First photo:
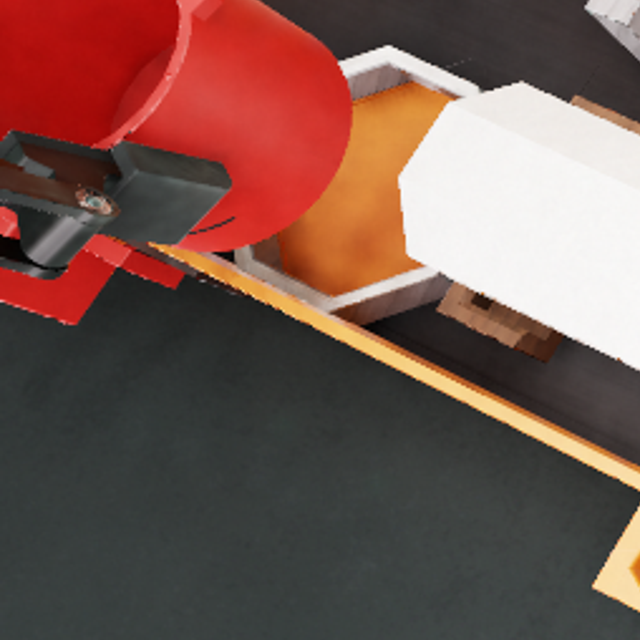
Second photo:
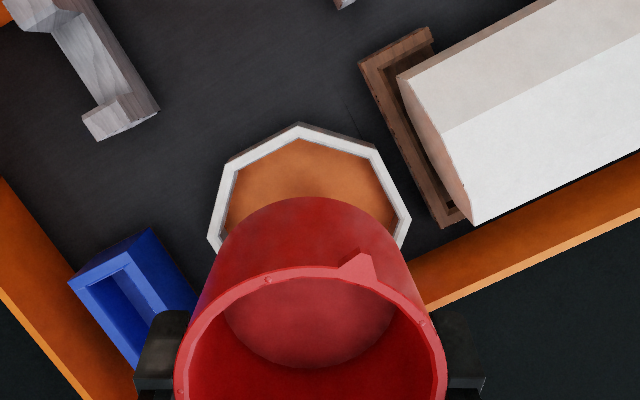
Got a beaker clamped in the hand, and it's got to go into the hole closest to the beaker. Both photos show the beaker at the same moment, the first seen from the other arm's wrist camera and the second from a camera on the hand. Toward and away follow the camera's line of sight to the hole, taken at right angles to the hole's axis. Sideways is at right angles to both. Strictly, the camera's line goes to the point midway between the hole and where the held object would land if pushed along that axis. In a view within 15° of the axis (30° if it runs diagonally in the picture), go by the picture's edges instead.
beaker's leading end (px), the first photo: [231, 134]
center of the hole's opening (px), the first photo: [356, 175]
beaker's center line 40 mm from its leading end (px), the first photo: [58, 44]
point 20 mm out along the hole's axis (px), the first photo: [293, 138]
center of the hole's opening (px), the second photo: [308, 229]
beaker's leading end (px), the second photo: [309, 288]
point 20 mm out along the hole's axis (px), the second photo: [307, 252]
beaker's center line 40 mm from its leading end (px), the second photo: [311, 383]
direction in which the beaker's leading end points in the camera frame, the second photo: [-0.03, -0.32, 0.95]
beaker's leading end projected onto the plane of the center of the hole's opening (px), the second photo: [311, 246]
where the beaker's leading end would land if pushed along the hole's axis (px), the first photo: [336, 192]
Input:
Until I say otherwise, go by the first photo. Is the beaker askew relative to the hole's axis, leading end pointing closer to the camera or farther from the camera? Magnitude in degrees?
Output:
farther, 1 degree
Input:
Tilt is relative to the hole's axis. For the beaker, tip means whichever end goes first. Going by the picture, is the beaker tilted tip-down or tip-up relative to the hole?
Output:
tip-up
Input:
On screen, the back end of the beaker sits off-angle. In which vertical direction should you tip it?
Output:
Up
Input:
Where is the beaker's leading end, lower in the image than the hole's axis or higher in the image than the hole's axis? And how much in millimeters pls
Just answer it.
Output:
lower, 6 mm
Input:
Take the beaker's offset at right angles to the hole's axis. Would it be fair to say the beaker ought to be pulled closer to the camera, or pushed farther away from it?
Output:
pulled
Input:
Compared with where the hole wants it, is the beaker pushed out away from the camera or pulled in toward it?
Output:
Pushed out
